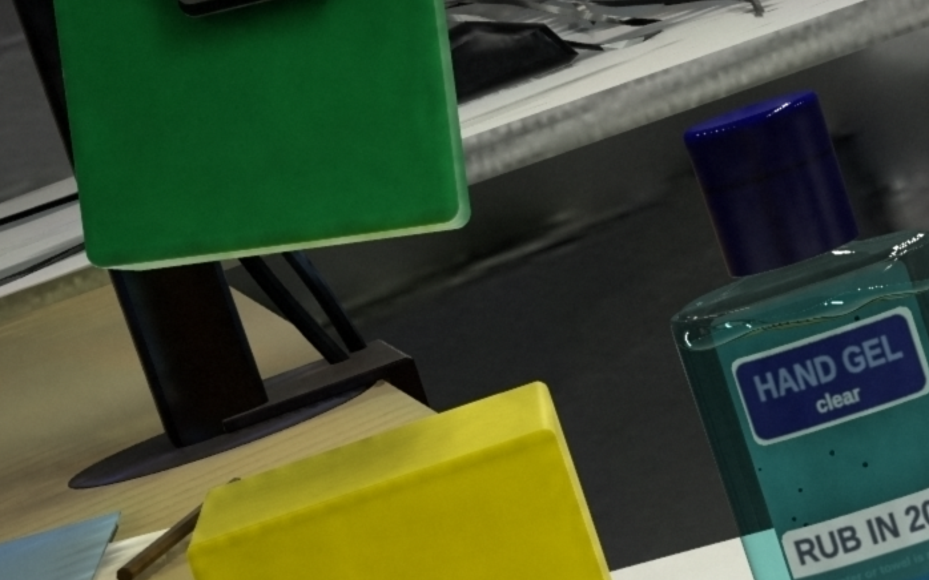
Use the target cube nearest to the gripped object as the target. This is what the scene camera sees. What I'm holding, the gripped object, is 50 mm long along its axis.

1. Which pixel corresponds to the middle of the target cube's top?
[370, 459]

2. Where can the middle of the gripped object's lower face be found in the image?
[287, 248]

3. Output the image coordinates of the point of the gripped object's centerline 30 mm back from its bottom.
[258, 27]

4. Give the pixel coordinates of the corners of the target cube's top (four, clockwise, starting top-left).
[202, 490], [545, 376], [553, 426], [181, 550]

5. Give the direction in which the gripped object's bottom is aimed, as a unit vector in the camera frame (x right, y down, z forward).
[0.13, 0.99, 0.01]

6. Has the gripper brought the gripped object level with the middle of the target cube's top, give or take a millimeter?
No

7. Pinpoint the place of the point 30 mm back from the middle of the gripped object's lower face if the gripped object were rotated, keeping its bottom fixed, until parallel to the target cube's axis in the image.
[215, 37]

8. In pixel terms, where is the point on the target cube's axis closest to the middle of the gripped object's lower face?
[301, 255]

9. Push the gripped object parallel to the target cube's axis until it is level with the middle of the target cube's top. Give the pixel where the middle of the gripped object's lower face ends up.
[355, 447]

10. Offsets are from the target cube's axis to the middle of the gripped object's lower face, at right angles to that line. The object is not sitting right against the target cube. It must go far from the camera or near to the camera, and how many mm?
Near to the camera, by 17 mm.

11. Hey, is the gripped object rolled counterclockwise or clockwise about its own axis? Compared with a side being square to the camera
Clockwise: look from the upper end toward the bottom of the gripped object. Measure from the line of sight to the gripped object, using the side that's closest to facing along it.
Clockwise

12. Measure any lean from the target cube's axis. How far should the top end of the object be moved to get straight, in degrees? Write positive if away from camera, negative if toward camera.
-6°

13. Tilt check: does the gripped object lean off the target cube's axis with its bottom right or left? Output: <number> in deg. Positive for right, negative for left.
-11
